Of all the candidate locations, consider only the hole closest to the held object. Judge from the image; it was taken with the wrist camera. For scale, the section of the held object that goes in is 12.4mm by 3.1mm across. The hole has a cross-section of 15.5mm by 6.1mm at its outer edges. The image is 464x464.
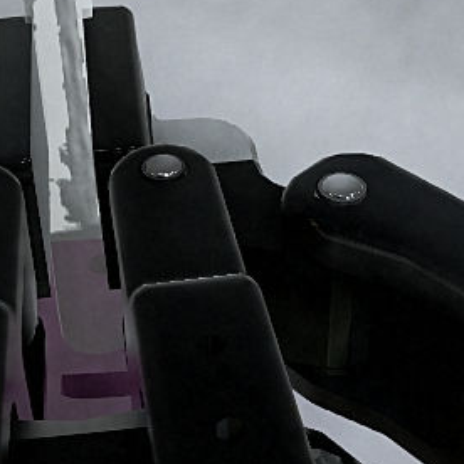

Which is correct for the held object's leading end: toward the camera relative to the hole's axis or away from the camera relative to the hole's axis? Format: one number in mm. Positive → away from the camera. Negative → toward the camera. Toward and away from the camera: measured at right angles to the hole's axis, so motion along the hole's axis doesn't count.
2.2

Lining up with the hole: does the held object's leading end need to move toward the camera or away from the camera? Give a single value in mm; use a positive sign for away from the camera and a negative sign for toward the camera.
-2.2

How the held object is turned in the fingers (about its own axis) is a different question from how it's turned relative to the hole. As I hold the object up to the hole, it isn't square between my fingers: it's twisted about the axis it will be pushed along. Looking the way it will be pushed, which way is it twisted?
Clockwise

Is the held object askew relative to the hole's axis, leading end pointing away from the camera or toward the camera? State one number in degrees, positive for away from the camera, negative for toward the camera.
1

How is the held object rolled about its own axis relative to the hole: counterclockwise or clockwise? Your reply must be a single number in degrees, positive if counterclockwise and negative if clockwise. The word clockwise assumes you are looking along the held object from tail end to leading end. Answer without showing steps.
0
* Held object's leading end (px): [98, 350]
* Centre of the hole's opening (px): [103, 385]
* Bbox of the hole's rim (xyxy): [60, 370, 145, 398]
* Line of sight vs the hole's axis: 42°
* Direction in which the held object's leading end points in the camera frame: [0.07, 0.78, 0.62]
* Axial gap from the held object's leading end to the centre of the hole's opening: 6.8 mm
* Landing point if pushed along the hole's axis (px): [101, 376]
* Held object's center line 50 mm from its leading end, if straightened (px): [72, 120]
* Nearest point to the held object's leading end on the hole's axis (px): [100, 359]
